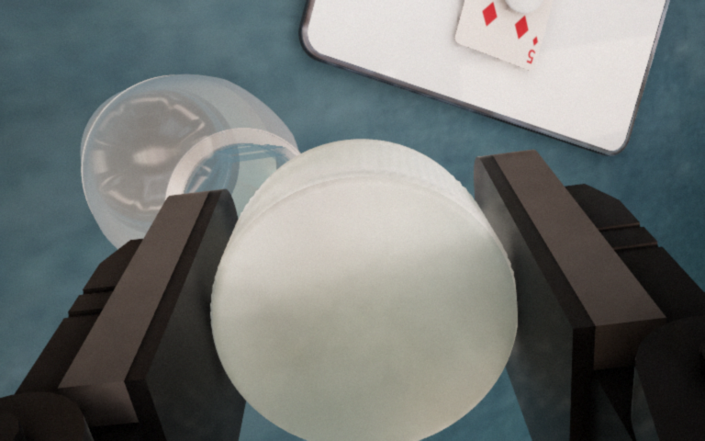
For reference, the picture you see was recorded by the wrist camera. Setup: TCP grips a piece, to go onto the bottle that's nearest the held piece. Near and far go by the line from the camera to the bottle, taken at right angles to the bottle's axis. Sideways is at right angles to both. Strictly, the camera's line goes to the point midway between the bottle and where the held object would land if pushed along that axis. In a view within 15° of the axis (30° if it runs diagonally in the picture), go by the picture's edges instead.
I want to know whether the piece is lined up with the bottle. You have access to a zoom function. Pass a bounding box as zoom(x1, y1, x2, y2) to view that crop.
zoom(140, 1, 580, 441)
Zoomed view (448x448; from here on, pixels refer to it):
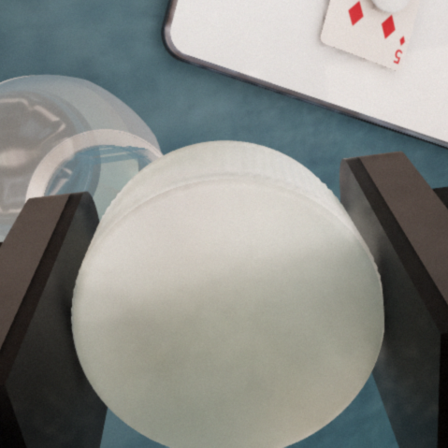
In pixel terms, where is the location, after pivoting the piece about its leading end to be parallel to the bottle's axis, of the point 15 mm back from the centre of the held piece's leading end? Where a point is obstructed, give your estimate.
(281, 293)
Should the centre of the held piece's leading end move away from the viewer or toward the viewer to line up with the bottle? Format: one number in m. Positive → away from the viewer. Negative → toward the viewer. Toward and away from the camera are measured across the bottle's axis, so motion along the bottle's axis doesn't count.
-0.002
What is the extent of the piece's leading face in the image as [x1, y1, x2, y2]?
[98, 139, 350, 374]
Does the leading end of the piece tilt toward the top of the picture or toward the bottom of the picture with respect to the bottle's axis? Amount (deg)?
up, 19.4°
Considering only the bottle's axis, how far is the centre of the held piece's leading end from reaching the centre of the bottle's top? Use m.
0.039 m
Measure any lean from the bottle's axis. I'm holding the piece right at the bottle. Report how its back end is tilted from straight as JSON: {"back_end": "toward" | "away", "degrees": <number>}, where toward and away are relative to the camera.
{"back_end": "toward", "degrees": 13.0}
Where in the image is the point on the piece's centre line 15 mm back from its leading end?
(227, 321)
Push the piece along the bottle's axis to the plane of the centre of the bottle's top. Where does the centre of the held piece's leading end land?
(140, 220)
